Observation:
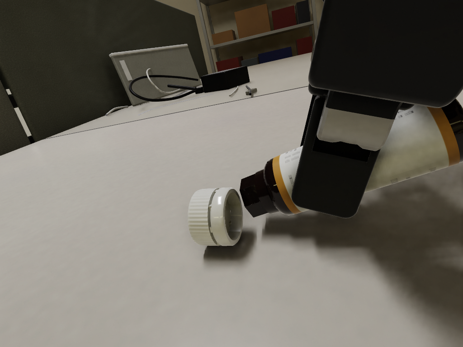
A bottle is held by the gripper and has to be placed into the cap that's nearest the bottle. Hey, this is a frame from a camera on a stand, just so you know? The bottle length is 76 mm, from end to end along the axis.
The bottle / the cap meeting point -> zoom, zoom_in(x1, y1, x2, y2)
zoom_in(183, 60, 463, 340)
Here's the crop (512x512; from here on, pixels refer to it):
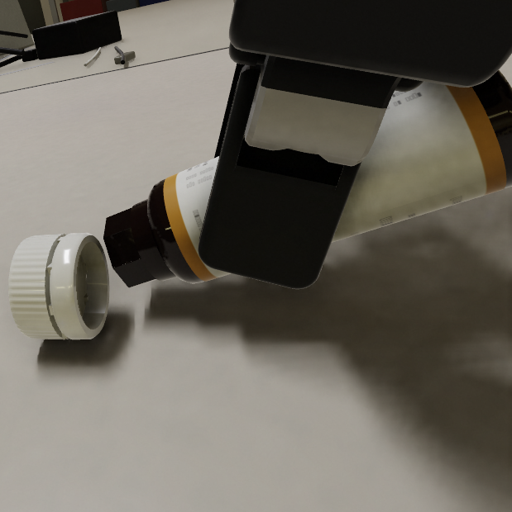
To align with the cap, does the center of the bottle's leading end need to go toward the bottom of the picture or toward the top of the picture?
down
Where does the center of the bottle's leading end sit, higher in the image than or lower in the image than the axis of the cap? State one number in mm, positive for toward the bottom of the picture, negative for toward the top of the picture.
-7.1
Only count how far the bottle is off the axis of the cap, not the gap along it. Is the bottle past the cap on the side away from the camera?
Yes
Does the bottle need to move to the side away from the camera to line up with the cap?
No
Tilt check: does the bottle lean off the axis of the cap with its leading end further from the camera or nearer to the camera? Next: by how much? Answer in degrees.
7 degrees further
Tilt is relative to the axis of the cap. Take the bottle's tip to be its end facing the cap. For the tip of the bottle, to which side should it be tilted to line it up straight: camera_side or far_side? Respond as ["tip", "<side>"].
["tip", "camera_side"]
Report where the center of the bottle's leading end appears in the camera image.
[123, 251]
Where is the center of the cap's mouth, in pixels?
[92, 285]
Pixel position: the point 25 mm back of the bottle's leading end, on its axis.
[225, 215]
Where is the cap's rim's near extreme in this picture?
[75, 287]
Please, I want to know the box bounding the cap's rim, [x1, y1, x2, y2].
[75, 241, 107, 329]
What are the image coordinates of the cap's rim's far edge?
[107, 283]
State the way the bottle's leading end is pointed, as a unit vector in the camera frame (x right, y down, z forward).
[-0.84, 0.35, 0.42]
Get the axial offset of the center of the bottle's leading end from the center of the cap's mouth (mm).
3.6
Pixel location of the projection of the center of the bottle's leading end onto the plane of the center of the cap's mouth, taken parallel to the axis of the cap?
[108, 252]
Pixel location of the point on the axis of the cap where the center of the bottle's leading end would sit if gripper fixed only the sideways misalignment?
[108, 284]
